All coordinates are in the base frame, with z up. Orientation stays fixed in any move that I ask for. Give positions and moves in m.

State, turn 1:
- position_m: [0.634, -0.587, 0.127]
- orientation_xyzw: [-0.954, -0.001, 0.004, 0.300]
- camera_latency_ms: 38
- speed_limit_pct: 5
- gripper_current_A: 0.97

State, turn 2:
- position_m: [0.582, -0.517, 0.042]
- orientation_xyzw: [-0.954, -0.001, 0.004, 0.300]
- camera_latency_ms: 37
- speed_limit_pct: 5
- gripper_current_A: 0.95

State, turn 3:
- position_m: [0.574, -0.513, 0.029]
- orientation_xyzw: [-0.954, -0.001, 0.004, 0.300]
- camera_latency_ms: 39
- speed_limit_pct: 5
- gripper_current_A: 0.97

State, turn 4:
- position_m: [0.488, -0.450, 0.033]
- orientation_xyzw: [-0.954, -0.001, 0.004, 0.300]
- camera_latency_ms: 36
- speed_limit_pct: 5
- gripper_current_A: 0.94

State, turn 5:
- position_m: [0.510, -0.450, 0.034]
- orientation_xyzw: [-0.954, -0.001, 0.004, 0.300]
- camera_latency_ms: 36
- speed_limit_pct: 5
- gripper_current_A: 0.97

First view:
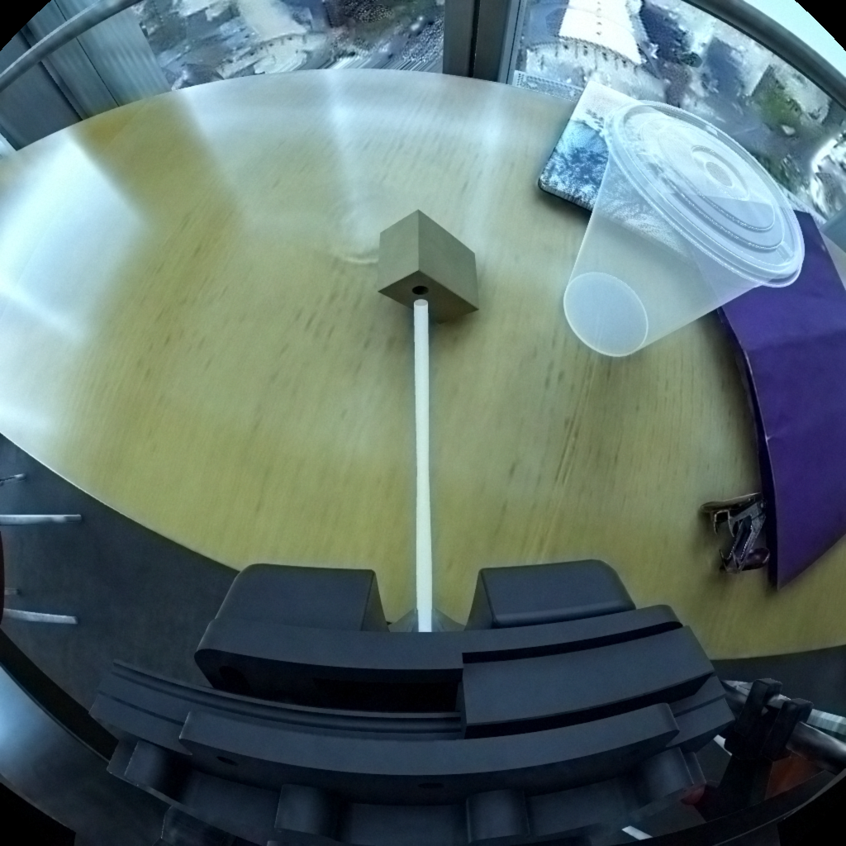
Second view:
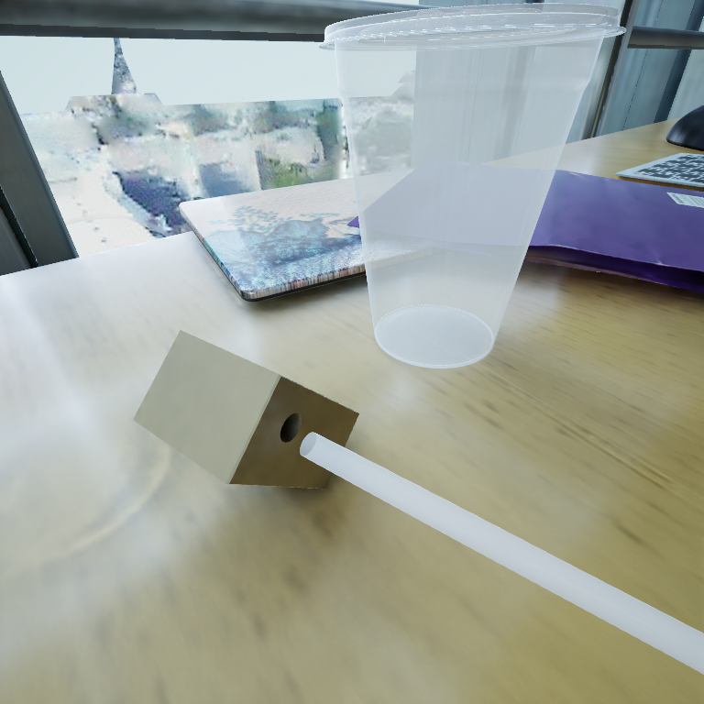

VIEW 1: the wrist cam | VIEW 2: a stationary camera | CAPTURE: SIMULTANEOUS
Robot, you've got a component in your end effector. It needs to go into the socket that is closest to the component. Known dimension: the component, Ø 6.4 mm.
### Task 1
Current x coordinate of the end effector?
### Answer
0.510

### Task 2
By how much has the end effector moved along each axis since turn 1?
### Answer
[-0.124, 0.137, -0.093]
